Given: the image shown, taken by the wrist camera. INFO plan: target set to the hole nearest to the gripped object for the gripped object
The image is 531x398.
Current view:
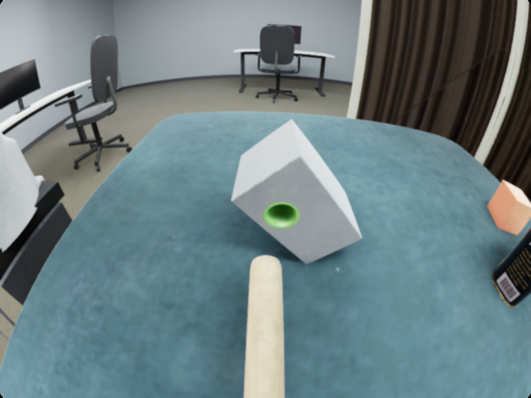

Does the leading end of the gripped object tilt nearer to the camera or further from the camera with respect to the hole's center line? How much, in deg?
1° further
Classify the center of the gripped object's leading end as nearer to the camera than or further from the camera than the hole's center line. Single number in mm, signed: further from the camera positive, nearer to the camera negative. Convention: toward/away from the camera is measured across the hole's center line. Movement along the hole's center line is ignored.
1.2
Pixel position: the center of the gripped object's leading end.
(266, 261)
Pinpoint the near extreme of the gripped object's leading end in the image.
(265, 252)
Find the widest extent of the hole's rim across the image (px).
31
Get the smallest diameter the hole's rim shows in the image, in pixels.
22
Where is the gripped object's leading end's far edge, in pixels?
(266, 268)
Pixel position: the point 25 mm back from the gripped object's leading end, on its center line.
(265, 306)
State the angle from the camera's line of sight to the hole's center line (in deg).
44
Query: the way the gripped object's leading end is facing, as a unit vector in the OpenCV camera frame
[0.02, -0.62, 0.78]
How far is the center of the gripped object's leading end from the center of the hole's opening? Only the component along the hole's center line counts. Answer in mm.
31.5 mm
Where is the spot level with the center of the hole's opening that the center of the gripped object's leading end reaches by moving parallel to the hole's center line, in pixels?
(267, 217)
